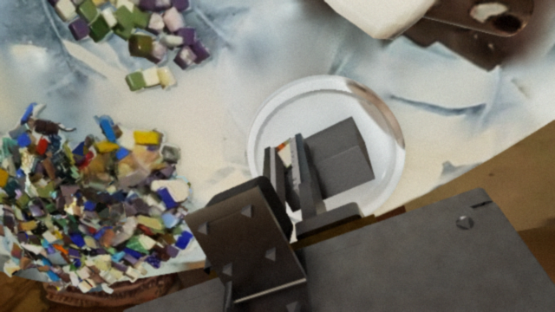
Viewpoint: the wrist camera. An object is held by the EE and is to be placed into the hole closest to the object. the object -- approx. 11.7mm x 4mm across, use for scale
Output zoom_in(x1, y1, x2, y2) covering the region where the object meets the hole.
zoom_in(220, 100, 320, 200)
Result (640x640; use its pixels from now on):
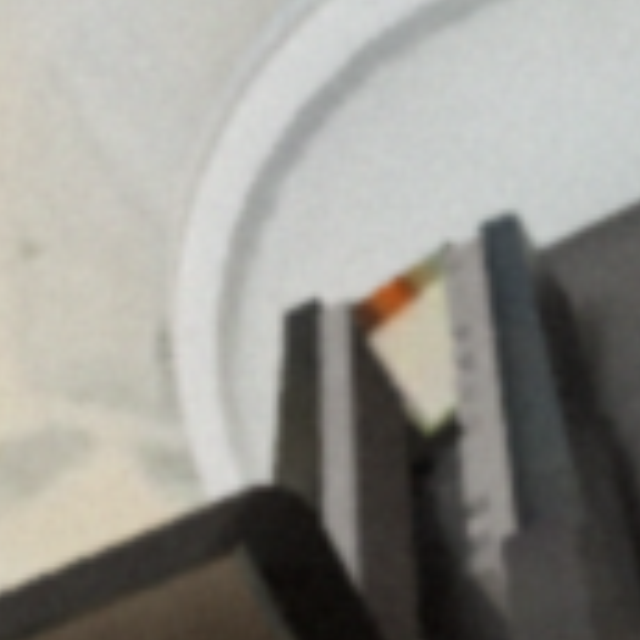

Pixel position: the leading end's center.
[469, 393]

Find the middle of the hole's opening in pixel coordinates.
[465, 449]

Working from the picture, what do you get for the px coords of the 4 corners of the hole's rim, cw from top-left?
[411, 465], [525, 413], [521, 433], [405, 485]

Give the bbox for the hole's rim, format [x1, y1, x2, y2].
[405, 413, 525, 485]

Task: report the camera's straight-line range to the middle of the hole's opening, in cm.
20.7 cm

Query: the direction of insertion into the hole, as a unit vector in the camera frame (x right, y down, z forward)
[0.48, 0.84, 0.25]

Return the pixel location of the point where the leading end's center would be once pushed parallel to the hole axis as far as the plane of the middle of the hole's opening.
[489, 427]

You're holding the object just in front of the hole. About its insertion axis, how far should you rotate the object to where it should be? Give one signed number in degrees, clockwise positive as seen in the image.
+23°

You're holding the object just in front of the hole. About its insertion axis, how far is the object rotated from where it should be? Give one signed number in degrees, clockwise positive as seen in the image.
-23°

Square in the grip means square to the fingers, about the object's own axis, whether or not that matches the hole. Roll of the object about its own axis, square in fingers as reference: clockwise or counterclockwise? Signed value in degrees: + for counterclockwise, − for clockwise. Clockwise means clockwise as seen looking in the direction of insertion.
+22

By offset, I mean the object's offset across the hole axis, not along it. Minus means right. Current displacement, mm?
-3 mm

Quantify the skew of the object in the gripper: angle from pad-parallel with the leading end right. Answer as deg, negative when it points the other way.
-3

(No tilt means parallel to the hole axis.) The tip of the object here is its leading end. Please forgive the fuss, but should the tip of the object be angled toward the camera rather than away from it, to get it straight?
Yes

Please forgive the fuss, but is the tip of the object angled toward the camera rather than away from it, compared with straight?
No
